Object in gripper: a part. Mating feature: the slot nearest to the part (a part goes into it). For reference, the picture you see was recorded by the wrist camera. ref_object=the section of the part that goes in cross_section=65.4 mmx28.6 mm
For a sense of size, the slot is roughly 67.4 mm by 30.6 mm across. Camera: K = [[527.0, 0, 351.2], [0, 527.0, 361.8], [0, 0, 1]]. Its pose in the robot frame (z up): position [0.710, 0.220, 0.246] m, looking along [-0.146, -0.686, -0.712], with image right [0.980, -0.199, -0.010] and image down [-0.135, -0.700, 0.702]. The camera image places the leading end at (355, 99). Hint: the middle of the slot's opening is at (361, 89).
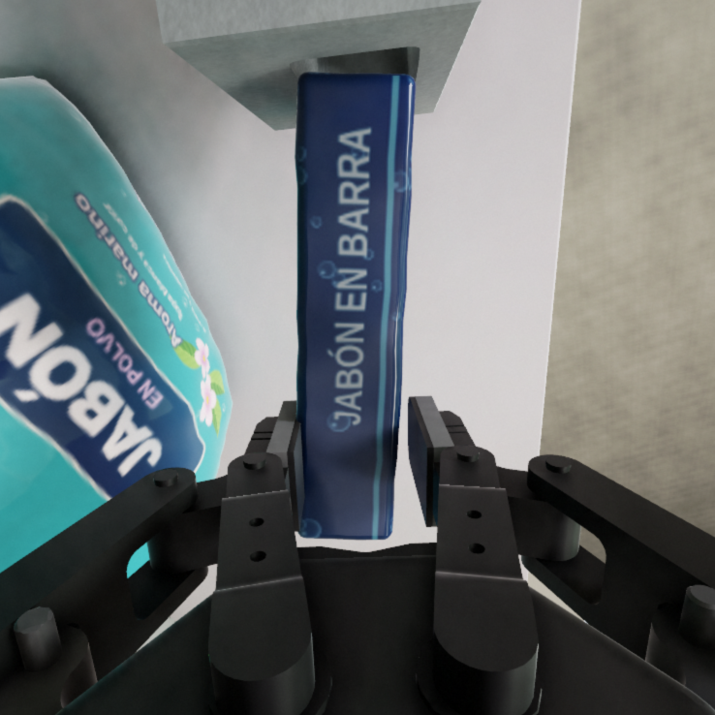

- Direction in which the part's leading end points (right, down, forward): [0.03, -0.97, -0.26]
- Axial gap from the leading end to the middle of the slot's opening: 2.7 mm
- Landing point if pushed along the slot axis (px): (354, 89)

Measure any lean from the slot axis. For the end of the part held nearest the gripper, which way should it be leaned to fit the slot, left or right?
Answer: right

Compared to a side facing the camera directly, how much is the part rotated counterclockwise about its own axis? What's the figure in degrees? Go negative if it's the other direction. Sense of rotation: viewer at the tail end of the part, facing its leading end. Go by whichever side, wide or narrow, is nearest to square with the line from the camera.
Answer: -0.4

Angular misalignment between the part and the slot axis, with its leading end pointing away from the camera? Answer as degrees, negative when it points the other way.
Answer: 0.0

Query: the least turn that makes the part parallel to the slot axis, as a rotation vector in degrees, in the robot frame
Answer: [1, 3, 6]

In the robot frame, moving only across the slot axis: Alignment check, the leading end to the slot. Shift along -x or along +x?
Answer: +x

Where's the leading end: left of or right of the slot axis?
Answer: Left

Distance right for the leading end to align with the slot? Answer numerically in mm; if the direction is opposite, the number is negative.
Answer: 1.9

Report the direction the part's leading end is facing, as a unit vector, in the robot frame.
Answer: [0.20, 0.85, -0.49]

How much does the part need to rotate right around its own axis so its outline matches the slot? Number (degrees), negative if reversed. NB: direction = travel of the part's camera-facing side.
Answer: -4.2

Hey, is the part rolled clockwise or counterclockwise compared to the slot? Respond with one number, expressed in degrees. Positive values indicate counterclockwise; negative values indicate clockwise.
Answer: -4.2
